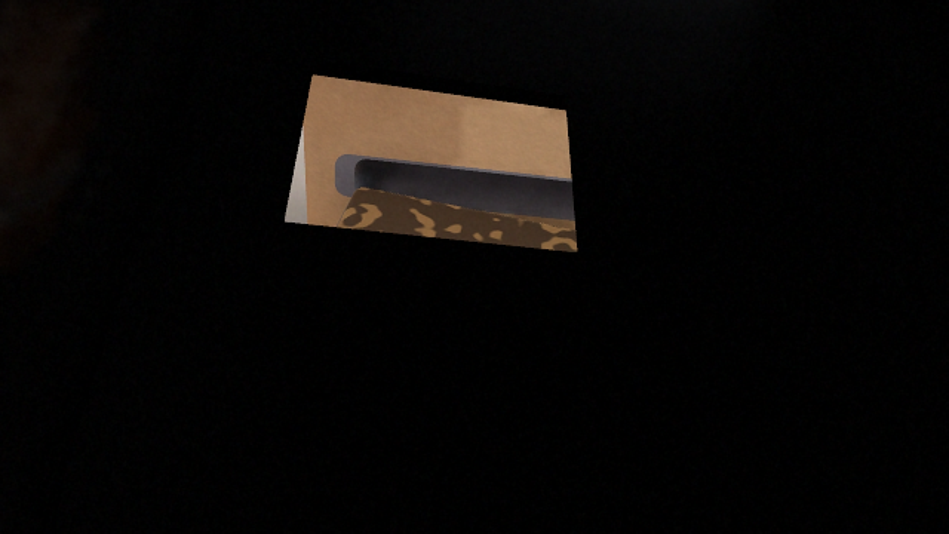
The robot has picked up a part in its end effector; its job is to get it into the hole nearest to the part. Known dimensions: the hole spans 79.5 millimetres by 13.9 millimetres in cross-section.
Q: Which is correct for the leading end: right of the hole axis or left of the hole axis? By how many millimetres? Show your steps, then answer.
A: Leading end at [480, 222], hole at [479, 190]
Gap along the axis ≈ 14.6 mm
Pushed straight in, it lands at [479, 195]
Its miss has a component of 0.4 px left
Scale that way ≈ 3.11 px/mm
Offset = 0.4 / 3.11 = 0.1 mm
=> left, 0.1 mm

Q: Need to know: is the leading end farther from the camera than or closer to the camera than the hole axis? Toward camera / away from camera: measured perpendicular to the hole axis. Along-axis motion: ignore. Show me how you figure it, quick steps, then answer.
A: Leading end at [480, 222], hole at [479, 190]
Gap along the axis ≈ 14.6 mm
Pushed straight in, it lands at [479, 195]
Its miss has a component of 5.1 px farther from the camera
Scale that way ≈ 2.6 px/mm
Offset = 5.1 / 2.6 = 2.0 mm
=> farther

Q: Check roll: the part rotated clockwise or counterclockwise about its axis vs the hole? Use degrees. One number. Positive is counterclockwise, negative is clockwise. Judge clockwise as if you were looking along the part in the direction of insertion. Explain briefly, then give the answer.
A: Across its leading end, its midline runs from [358, 196] to [603, 247]
Matched to the hole, that would run from [358, 197] to [603, 246]
So it's rolled about 0°
=> 0

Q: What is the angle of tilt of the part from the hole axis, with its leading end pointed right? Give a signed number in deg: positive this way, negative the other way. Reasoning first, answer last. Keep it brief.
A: Leading end at [480, 222]
10 mm back along its center line: [475, 242]
If it were straight, that would be at [481, 242]
The difference has a component of 5.6 px left
At about 3.42 px/mm, that's 5.6 / 3.42 = 1.6 mm
Its tail end leans asin(1.6 / 10) = 9° that way, so its leading end points right
=> 9

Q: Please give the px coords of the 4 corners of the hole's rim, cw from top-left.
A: [354, 157], [605, 185], [593, 220], [354, 195]

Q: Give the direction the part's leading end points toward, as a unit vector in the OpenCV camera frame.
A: [0.15, -0.65, 0.75]

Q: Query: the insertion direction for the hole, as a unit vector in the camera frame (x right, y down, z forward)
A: [-0.02, -0.65, 0.76]

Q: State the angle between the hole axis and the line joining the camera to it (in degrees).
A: 34°

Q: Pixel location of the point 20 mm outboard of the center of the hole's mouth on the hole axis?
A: [480, 227]

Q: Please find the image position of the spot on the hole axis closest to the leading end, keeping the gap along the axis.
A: [480, 216]
